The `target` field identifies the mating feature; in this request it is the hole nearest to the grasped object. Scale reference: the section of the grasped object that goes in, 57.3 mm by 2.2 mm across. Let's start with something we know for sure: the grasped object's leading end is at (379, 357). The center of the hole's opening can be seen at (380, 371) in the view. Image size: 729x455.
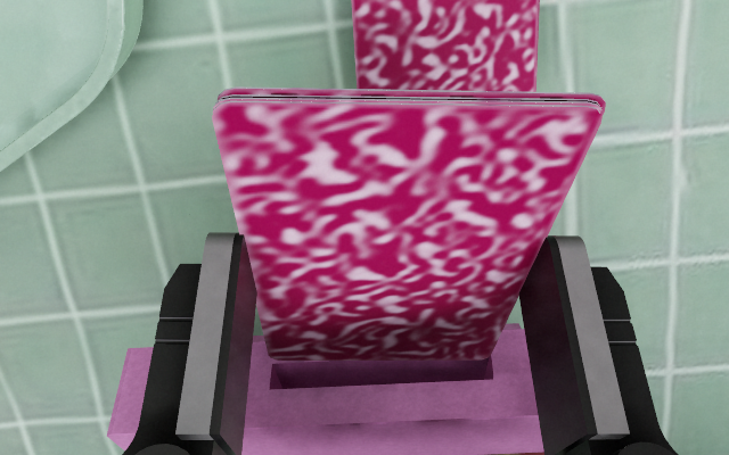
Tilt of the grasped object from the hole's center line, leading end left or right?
Left
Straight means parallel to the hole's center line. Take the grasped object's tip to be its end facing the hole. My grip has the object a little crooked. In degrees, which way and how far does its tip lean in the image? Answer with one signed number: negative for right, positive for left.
5°
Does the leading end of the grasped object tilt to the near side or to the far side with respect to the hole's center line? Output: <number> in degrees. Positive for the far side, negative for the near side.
1
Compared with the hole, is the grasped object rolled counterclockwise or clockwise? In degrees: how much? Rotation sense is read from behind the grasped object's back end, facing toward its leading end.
1 degree clockwise
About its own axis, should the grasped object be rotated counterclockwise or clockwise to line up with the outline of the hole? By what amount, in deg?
1 degree counterclockwise
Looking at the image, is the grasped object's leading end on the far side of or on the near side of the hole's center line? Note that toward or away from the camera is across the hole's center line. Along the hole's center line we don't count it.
Near side
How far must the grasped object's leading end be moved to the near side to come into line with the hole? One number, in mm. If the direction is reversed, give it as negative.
-2
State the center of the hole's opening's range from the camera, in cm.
17.2 cm
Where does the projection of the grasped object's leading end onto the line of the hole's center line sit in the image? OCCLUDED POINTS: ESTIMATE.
(378, 349)
